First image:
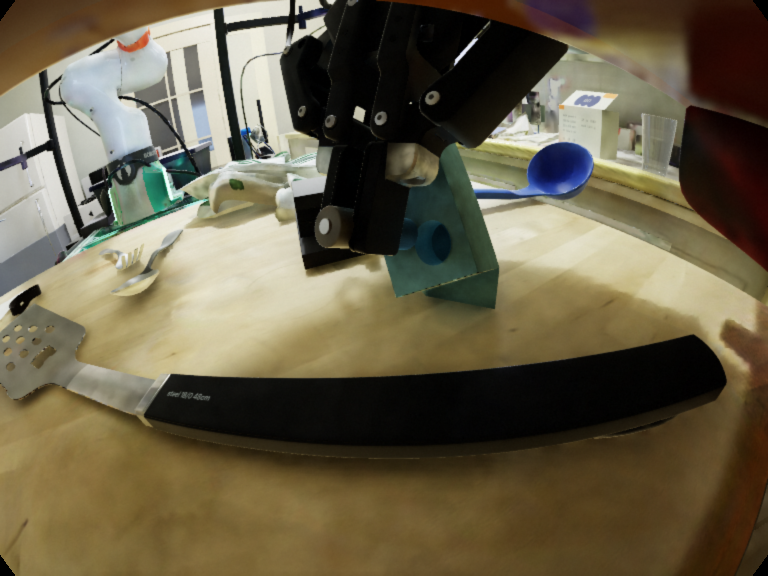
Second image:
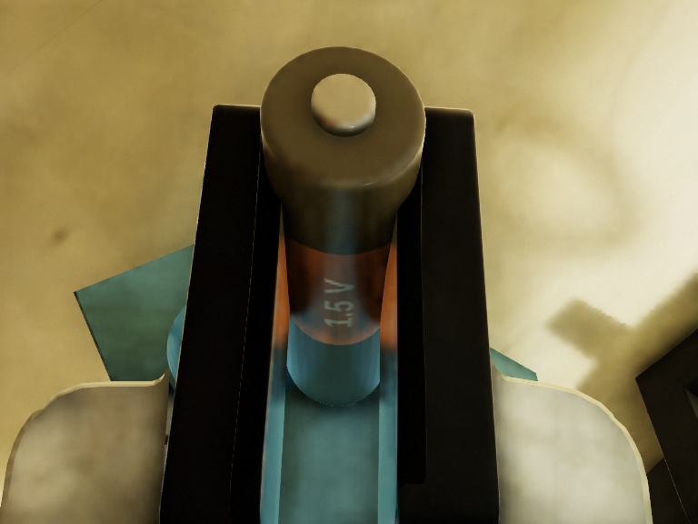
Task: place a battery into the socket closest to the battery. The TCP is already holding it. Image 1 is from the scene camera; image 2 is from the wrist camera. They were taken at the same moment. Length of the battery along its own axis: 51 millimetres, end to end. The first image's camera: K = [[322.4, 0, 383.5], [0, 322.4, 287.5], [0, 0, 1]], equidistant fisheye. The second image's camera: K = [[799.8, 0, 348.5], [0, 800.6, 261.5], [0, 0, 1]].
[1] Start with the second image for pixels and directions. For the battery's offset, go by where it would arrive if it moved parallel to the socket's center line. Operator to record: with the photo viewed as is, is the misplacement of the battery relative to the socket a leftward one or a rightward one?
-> Rightward
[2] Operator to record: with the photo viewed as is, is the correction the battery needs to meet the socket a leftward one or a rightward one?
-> Leftward
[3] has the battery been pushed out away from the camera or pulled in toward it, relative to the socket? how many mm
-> pulled in toward the camera, 3 mm
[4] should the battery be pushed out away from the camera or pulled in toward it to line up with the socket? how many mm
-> pushed out away from the camera, 3 mm
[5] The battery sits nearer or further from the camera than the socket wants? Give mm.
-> Nearer, 3 mm.
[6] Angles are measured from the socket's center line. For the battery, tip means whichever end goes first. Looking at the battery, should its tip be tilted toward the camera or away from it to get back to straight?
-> toward
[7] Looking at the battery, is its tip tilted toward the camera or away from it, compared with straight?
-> away
